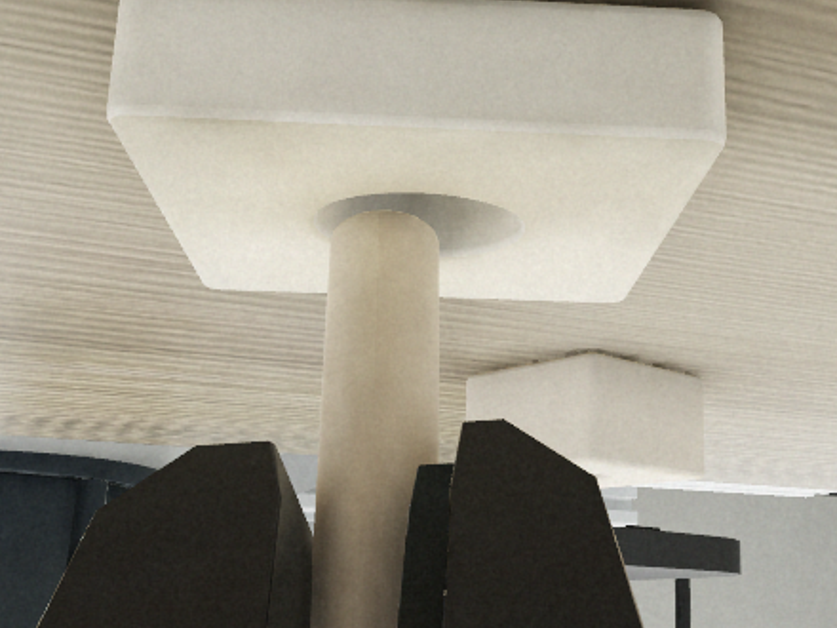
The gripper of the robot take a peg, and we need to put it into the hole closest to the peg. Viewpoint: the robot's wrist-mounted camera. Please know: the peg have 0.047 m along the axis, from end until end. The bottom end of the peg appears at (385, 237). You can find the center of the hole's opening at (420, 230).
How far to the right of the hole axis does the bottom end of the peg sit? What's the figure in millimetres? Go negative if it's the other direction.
-2.9
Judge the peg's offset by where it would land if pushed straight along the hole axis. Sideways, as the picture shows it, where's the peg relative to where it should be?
Too far left
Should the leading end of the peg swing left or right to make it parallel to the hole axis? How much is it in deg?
1° right
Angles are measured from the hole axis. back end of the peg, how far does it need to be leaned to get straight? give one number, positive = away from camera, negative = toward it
+17°
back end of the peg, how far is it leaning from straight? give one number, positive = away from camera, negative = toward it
-17°
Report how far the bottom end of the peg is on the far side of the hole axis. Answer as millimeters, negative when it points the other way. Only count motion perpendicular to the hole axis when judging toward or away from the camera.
-2.8
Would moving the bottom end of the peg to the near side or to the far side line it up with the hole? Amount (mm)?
2.8 mm to the far side
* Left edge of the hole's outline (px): (315, 225)
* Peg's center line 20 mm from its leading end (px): (379, 459)
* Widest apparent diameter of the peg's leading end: 108 px
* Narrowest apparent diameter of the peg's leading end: 60 px
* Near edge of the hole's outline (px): (423, 195)
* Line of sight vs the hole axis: 72°
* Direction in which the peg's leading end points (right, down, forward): [-0.05, -0.84, 0.54]
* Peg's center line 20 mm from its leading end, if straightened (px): (373, 479)
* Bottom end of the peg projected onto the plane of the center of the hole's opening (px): (386, 218)
